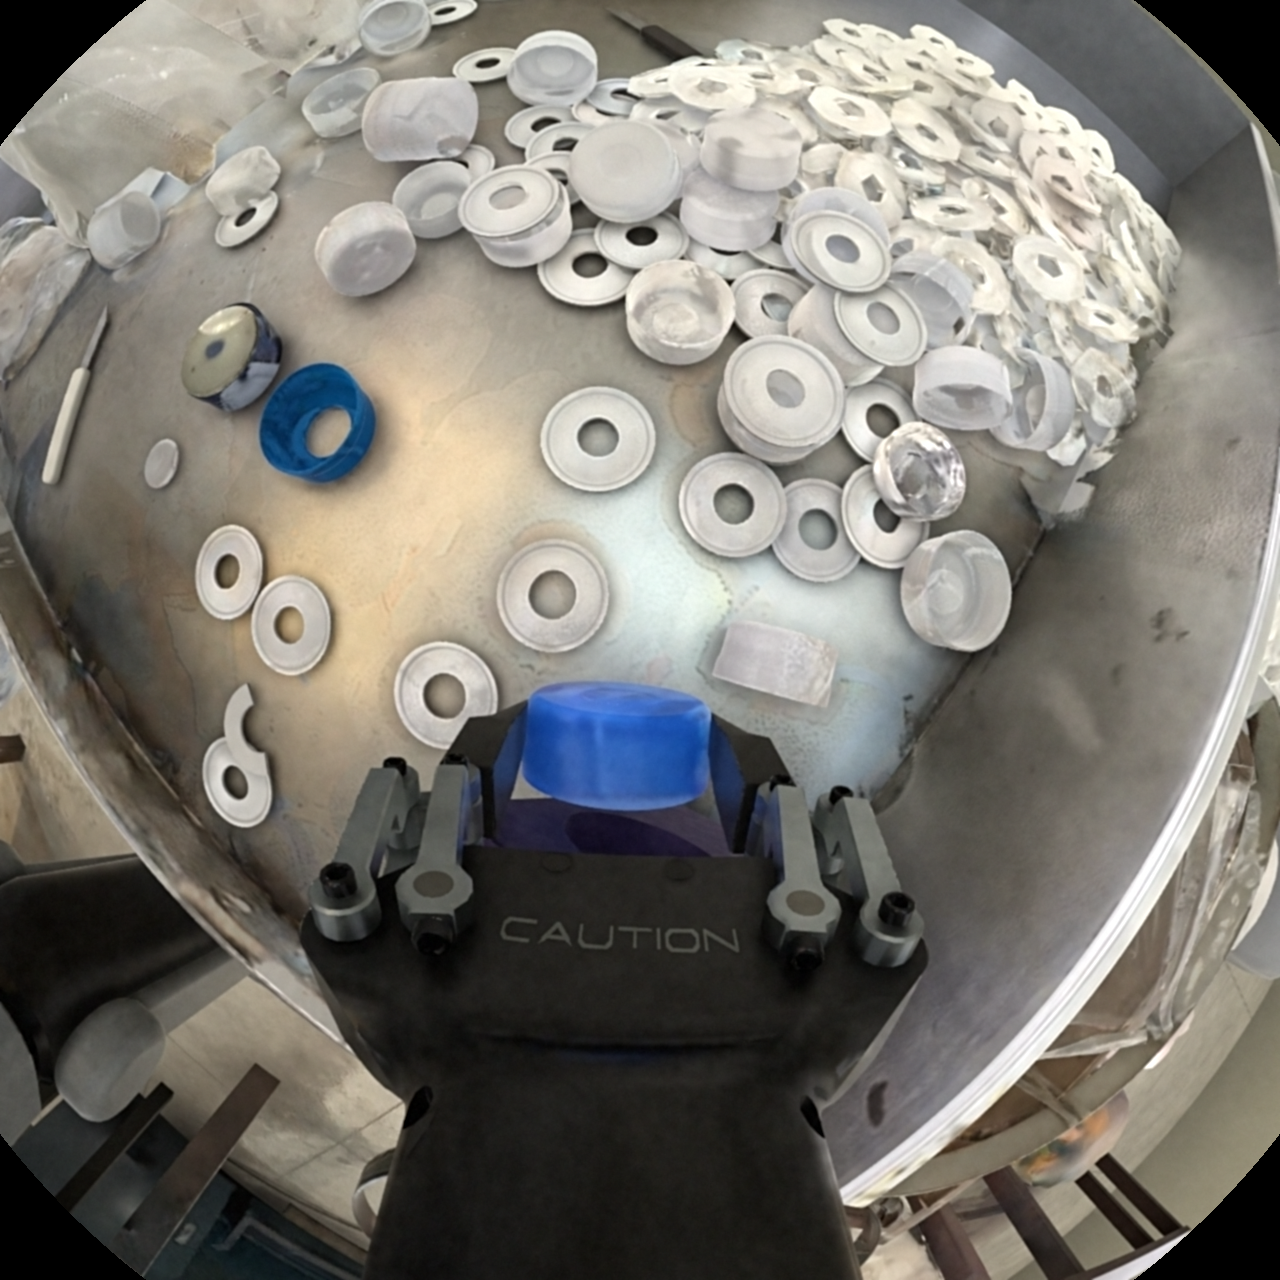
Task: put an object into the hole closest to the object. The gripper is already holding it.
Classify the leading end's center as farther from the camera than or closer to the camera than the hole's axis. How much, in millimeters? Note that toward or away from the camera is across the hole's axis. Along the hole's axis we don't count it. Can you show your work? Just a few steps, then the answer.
Leading end at (614, 774), hole at (648, 851)
Gap along the axis ≈ 23.6 mm
Pushed straight in, it lands at (589, 840)
Its miss has a component of 11.2 px closer to the camera
Scale that way ≈ 1.03 px/mm
Offset = 11.2 / 1.03 = 10.9 mm
So: 10.9 mm closer
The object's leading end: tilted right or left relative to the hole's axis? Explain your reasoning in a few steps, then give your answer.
Leading end at (614, 774)
20 mm back along its center line: (619, 712)
If it were straight, that would be at (636, 715)
The difference has a component of 17.0 px left
At about 3.26 px/mm, that's 17.0 / 3.26 = 5.2 mm
Its tail end leans asin(5.2 / 20) = 15° that way, so its leading end points right
So: right
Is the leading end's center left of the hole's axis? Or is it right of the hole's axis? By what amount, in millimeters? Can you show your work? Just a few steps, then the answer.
Leading end at (614, 774), hole at (648, 851)
Gap along the axis ≈ 23.6 mm
Pushed straight in, it lands at (589, 840)
Its miss has a component of 58.8 px left
Scale that way ≈ 3.04 px/mm
Offset = 58.8 / 3.04 = 19.3 mm
So: 19.3 mm left
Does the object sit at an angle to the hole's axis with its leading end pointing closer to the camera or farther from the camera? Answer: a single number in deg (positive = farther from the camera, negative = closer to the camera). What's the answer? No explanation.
7
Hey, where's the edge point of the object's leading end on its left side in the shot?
(526, 762)
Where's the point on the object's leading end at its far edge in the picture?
(626, 749)
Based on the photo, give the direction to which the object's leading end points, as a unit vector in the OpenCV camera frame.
[-0.08, 0.99, 0.09]
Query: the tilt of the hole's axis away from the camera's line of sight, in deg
70
